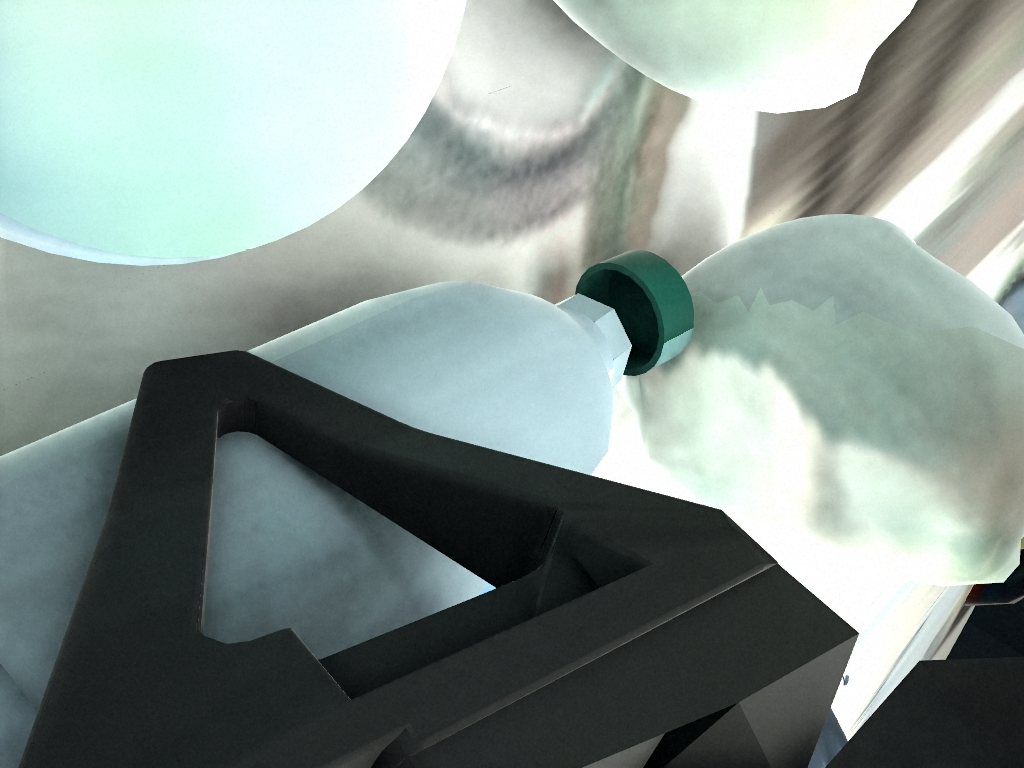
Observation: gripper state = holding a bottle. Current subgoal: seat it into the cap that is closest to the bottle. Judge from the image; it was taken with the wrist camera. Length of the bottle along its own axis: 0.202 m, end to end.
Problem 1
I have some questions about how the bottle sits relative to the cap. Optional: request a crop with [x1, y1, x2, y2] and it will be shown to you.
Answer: [320, 70, 800, 550]
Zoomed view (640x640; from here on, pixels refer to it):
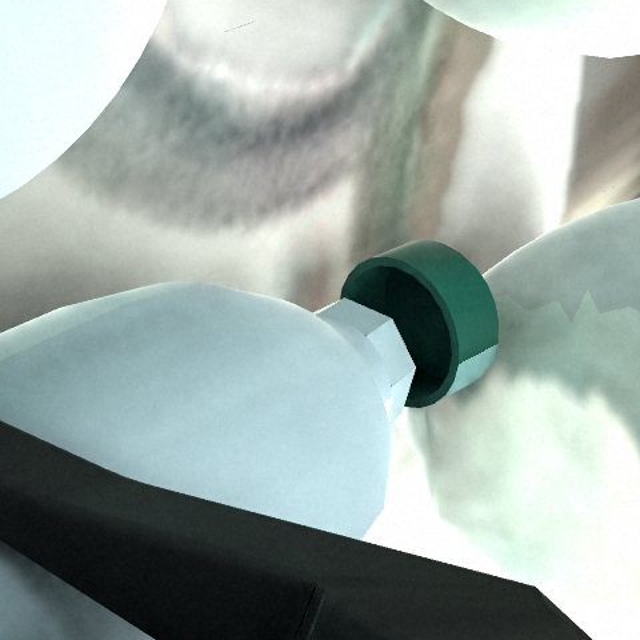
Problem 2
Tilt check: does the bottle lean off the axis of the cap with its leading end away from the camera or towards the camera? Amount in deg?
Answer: Away, 16°
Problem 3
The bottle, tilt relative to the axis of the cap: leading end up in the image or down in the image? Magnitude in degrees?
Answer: Up, 5°
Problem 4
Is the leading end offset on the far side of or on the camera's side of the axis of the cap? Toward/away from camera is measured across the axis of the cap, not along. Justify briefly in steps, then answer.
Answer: Leading end at (352, 364), cap at (395, 333)
Gap along the axis ≈ 11.9 mm
Pushed straight in, it lands at (391, 345)
Its miss has a component of 9.3 px away from the camera
Scale that way ≈ 3.18 px/mm
Offset = 9.3 / 3.18 = 2.9 mm
Answer: Far side
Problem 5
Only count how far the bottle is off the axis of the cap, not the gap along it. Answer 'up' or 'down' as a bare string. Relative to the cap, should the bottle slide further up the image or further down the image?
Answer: up
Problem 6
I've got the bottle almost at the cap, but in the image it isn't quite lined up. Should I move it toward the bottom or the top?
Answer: top
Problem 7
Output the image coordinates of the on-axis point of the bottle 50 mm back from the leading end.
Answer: (219, 459)
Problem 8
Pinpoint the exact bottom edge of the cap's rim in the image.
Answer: (426, 398)
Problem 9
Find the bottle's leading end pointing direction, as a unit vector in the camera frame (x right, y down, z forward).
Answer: [0.53, -0.37, 0.76]
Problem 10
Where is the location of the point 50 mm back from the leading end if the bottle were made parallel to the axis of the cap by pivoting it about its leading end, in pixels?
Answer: (164, 456)
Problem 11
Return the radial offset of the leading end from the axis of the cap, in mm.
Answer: 3.4 mm
